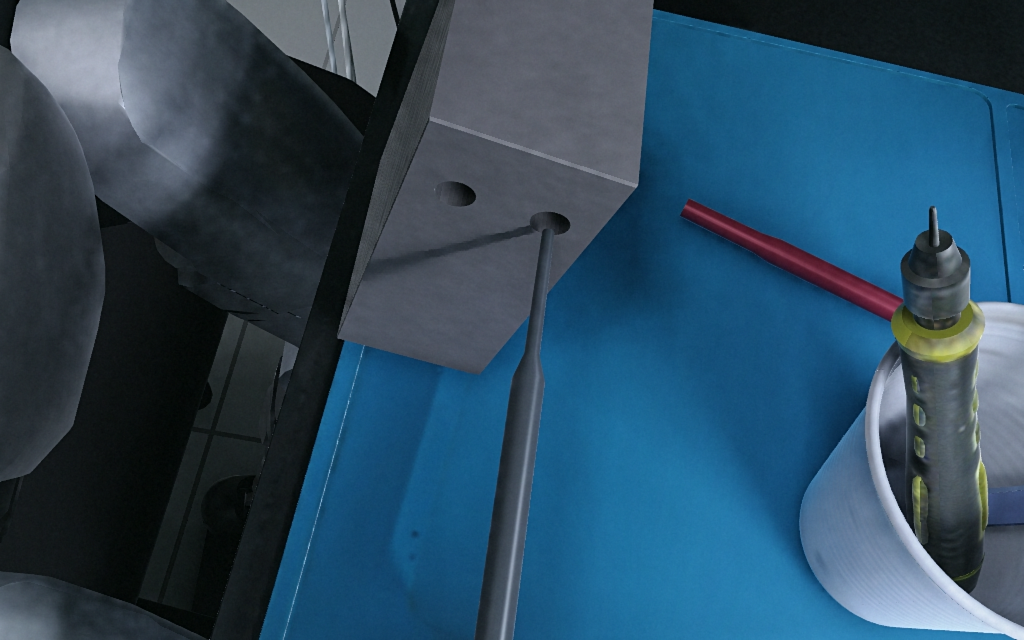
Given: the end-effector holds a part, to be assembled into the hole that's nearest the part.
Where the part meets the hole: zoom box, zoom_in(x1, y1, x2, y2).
zoom_in(460, 160, 670, 370)
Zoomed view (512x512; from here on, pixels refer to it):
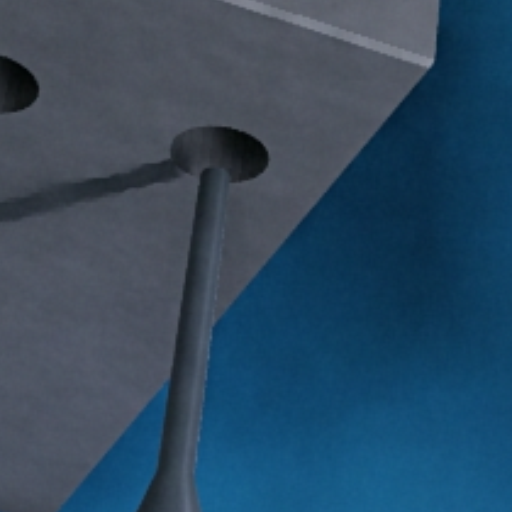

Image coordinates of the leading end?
(215,176)

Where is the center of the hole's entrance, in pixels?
(219,155)

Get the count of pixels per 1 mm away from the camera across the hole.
7.0

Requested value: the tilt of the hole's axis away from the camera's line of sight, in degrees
56.2

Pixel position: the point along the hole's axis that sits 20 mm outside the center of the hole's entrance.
(189,374)

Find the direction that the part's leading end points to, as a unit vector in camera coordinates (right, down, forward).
[0.13, -0.83, 0.54]

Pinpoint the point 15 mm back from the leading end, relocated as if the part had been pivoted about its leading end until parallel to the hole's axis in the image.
(192,340)

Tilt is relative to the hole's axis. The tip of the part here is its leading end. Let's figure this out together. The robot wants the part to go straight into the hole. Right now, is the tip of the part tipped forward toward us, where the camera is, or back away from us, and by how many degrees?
Back away from us, 5.0 degrees.

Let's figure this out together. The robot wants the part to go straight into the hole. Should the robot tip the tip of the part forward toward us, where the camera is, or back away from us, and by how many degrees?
Forward toward us, 5.0 degrees.

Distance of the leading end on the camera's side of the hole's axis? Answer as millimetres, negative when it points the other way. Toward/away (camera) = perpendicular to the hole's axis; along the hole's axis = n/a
-0.2
